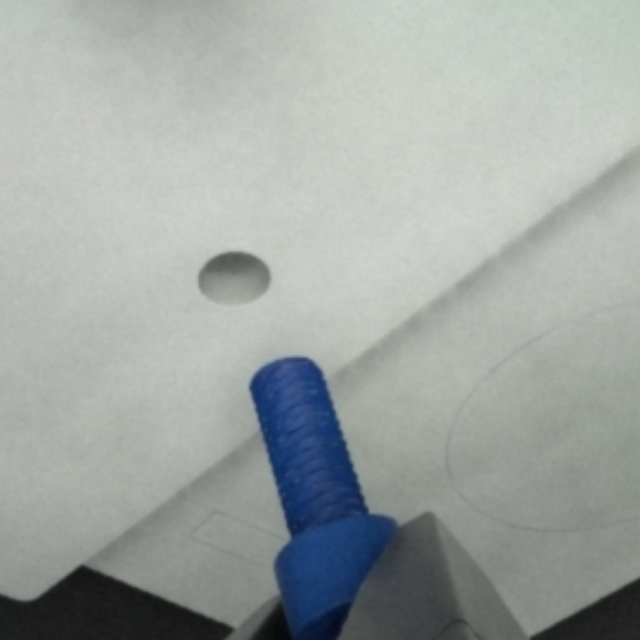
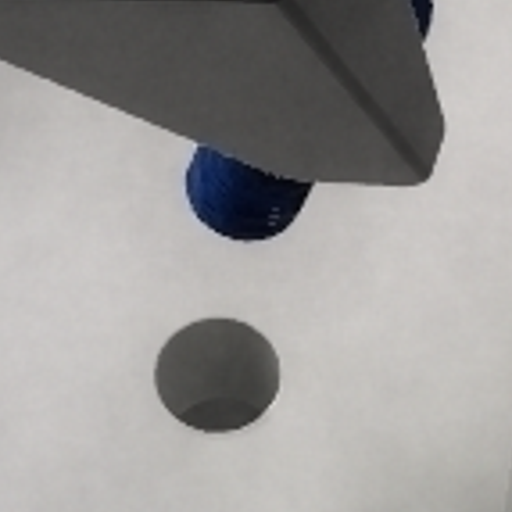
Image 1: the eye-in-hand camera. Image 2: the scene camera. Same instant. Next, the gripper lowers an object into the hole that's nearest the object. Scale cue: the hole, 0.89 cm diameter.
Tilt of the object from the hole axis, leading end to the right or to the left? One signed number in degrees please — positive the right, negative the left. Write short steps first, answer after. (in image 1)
Leading end at (285, 378)
20 mm back along its center line: (337, 542)
If it were straight, that would be at (307, 530)
The difference has a component of 30.3 px to the right
At about 10.45 px/mm, that's 30.3 / 10.45 = 2.9 mm
Its rear end leans asin(2.9 / 20) = 8° that way, so its leading end points to the left
Final answer: -8
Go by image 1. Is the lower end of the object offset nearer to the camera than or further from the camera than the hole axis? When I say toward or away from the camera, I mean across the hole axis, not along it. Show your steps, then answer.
Image 1: leading end at (285, 378), hole at (234, 281)
Image 2: leading end at (244, 189), hole at (217, 374)
Let g be the gap along the axis, d the offset away from image 1's camera, and s the offset to the right in image 1
s ≈ 4.6 mm
In image 1 it looks 11.2 mm out along the axis: 0.64 g + 0.77 d - 0.02 s = 11.2
In image 2 it looks 12.5 mm out along the axis: 0.42 g - 0.74 d + 0.52 s = 12.5
Solving: g = 20.2 mm, d = -2.2 mm
Final answer: Nearer
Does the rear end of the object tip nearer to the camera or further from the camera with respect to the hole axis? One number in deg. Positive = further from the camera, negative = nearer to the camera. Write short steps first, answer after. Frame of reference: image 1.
Leading end at (285, 378)
20 mm back along its center line: (337, 542)
If it were straight, that would be at (307, 530)
The difference has a component of 20.7 px further from the camera
At about 6.1 px/mm, that's 20.7 / 6.1 = 3.4 mm
Its rear end leans asin(3.4 / 20) = 10° that way, so its leading end points nearer to the camera
Final answer: 10
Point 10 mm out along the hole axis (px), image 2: (214, 314)
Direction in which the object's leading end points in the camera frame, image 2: [-0.20, 0.41, 0.89]
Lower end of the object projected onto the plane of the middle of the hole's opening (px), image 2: (249, 317)
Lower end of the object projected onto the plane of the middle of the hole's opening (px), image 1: (269, 263)
